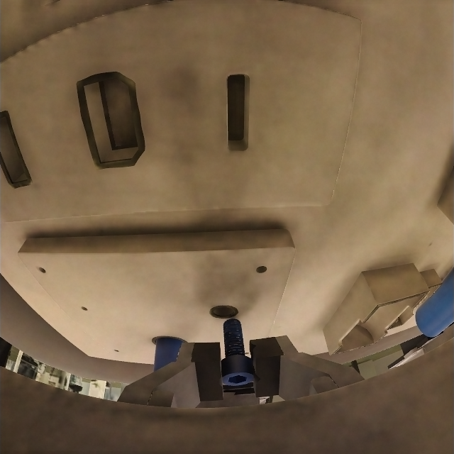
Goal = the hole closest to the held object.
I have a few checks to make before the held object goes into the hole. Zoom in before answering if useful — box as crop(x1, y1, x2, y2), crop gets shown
crop(150, 280, 260, 390)
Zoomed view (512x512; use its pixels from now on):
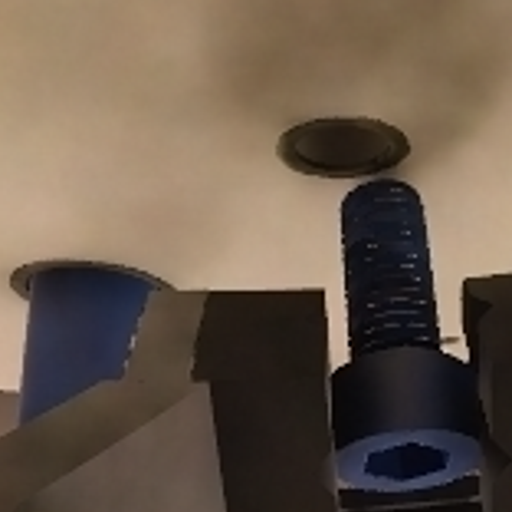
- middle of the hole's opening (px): (342, 149)
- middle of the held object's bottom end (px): (381, 205)
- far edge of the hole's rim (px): (344, 171)
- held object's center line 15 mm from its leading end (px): (395, 334)
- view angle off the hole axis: 62°
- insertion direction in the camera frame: [-0.05, -0.65, 0.76]
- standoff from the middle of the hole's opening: 3.0 mm
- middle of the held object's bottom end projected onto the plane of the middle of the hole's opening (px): (379, 178)
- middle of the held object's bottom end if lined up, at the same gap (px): (344, 177)

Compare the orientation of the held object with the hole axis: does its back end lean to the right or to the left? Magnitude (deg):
right, 1°

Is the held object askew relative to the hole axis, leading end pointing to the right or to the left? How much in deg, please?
left, 1°

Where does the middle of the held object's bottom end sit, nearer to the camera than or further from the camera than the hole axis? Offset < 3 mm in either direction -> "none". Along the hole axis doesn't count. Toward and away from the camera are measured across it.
further

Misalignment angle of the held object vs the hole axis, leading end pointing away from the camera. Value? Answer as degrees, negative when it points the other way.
13

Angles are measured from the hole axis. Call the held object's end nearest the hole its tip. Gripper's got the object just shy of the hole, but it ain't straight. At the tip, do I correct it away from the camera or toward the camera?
Toward
